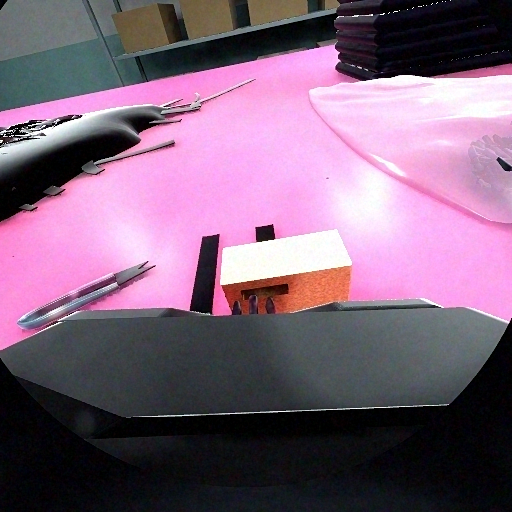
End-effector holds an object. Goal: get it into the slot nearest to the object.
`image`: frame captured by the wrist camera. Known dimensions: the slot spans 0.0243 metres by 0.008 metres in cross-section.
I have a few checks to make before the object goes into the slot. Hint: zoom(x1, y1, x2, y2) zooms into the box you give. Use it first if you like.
zoom(180, 230, 320, 370)
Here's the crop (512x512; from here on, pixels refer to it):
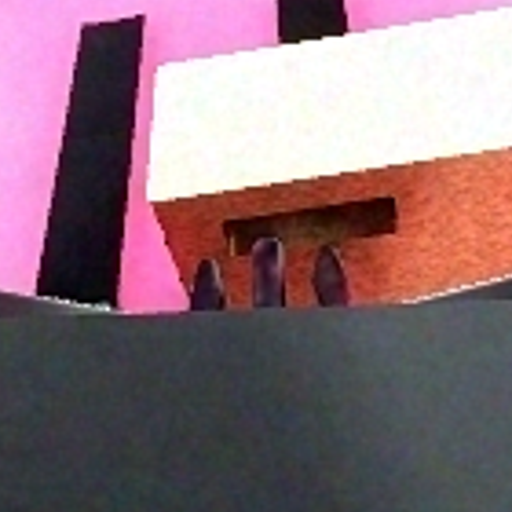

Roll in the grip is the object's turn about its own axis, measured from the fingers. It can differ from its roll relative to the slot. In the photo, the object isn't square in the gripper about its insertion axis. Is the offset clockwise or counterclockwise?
Counterclockwise

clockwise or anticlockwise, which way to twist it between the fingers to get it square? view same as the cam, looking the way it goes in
clockwise

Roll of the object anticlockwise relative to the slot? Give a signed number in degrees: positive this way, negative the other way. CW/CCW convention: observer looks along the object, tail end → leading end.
-3

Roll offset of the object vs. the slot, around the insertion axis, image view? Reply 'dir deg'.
cw 3

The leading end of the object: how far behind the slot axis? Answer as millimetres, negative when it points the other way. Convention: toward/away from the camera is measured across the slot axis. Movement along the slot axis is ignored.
0
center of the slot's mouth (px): (310, 227)
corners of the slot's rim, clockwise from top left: (220, 221), (394, 195), (399, 232), (232, 257)
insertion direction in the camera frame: [-0.04, -0.66, 0.75]
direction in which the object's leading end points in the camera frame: [-0.04, -0.68, 0.74]
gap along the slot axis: 3 mm
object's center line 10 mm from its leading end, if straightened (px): (270, 304)
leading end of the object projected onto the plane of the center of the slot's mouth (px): (267, 228)
